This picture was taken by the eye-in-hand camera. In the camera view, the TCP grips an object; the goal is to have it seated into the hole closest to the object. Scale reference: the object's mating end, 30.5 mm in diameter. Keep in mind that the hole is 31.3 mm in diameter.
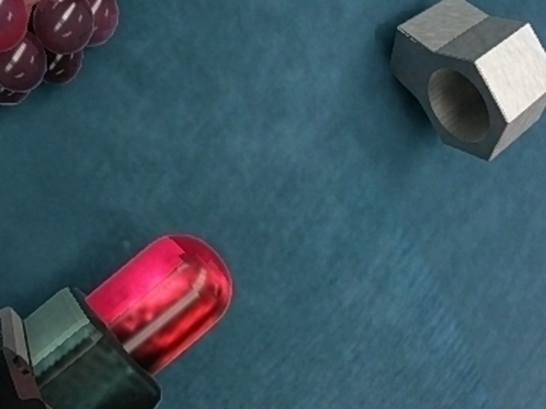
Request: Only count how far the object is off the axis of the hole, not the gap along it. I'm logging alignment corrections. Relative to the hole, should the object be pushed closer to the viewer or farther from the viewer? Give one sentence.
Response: It should be pushed farther from the viewer.
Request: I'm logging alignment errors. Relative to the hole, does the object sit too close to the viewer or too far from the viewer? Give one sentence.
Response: It sits too close to the viewer.
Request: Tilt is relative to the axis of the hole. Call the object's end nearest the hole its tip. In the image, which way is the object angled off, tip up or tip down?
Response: Tip up
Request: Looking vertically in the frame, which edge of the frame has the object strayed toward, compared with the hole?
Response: The top edge
